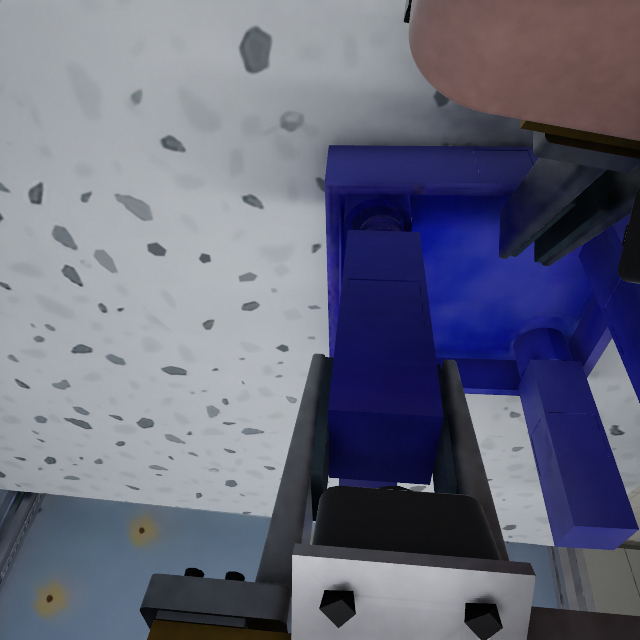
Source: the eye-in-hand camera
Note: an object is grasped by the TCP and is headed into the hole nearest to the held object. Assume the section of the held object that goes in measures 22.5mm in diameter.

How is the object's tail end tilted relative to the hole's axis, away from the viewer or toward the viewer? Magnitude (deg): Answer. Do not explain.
10 degrees toward

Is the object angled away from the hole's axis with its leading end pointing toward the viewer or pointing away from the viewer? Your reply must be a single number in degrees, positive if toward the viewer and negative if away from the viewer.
-10

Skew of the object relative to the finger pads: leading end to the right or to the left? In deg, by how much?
0 degrees

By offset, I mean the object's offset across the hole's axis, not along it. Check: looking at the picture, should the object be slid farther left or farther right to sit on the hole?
Farther left

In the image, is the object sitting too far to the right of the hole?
Yes

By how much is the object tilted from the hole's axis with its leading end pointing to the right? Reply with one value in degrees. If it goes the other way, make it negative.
0

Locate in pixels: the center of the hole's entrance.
(377, 227)

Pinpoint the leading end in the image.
(381, 233)

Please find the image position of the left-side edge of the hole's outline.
(351, 228)

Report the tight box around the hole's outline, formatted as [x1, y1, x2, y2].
[351, 205, 404, 247]

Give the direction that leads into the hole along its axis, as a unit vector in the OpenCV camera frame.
[0.07, -0.74, 0.67]

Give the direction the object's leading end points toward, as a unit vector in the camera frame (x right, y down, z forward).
[0.09, -0.61, 0.79]

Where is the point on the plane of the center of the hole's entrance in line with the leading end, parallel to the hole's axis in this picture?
(381, 227)
